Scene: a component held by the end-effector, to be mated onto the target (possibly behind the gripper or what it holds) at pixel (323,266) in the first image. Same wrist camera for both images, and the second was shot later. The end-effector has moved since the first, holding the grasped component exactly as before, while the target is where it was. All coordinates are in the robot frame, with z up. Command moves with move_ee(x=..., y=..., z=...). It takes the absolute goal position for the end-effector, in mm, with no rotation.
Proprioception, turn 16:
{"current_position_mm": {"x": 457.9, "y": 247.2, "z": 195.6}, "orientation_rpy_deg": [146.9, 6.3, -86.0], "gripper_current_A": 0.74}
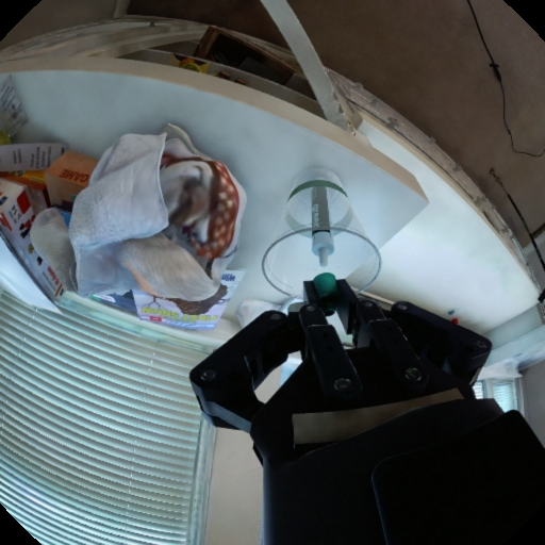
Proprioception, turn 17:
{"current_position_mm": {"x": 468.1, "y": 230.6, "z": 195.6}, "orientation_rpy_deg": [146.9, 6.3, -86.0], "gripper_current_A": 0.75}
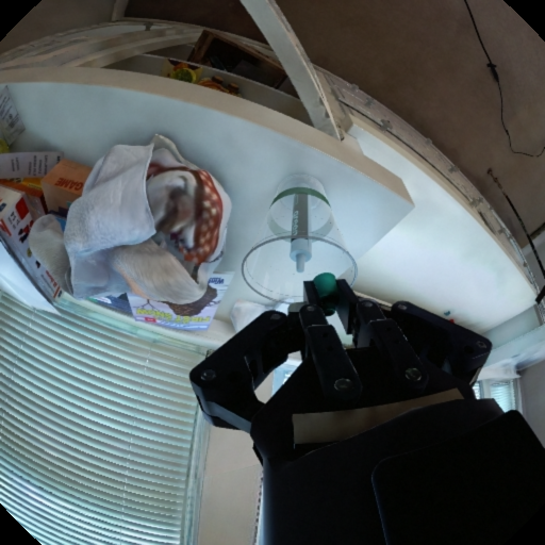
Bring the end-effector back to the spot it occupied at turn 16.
move_ee(x=457.9, y=247.2, z=195.6)
